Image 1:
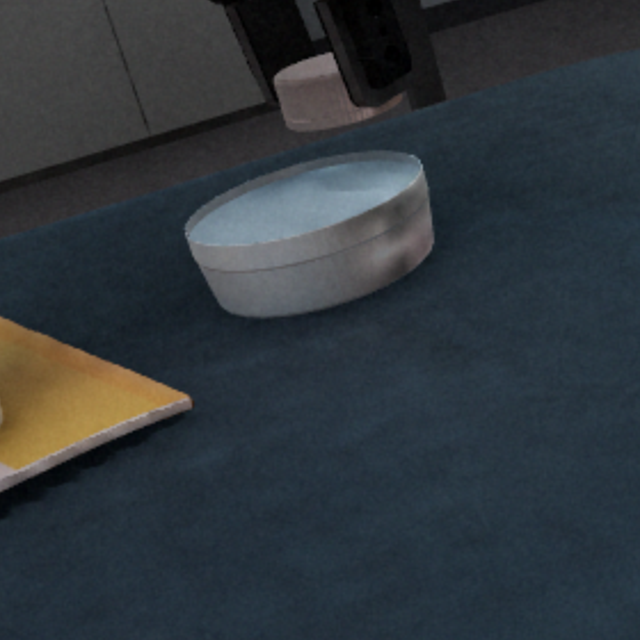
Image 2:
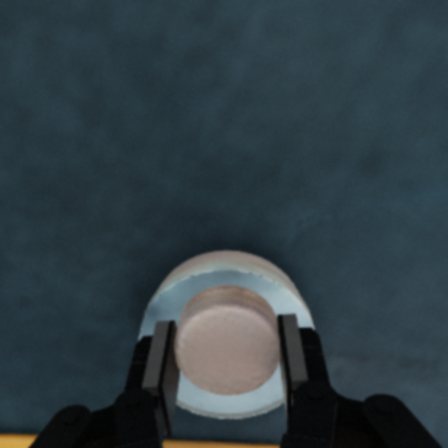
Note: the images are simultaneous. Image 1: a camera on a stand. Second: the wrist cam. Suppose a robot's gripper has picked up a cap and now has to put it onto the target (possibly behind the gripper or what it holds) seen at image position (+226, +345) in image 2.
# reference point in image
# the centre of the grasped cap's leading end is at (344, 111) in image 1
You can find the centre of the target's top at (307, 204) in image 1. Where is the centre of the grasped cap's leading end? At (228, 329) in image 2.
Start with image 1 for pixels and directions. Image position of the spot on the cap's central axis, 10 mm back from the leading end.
(336, 82)
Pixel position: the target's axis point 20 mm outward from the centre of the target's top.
(289, 147)
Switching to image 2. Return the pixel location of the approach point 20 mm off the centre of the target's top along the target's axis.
(225, 372)
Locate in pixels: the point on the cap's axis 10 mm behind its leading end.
(227, 343)
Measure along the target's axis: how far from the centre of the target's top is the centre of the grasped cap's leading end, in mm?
23.8 mm
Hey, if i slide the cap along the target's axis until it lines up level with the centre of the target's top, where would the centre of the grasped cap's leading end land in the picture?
(228, 299)
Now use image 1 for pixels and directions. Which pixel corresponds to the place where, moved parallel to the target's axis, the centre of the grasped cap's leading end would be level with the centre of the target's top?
(364, 178)
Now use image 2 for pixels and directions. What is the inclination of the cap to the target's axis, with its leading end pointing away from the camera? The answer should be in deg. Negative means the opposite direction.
1
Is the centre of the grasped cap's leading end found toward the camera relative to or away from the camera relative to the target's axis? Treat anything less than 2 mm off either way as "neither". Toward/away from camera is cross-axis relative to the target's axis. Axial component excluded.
Toward
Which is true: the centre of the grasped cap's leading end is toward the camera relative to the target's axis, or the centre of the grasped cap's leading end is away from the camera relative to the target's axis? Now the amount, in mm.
Toward, 23.3 mm
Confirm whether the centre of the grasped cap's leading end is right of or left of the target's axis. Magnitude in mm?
Right, 0.5 mm
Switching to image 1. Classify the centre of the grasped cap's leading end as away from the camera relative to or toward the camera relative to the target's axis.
Away
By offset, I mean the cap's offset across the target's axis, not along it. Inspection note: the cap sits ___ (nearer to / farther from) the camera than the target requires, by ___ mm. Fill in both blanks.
Farther from, 11.4 mm
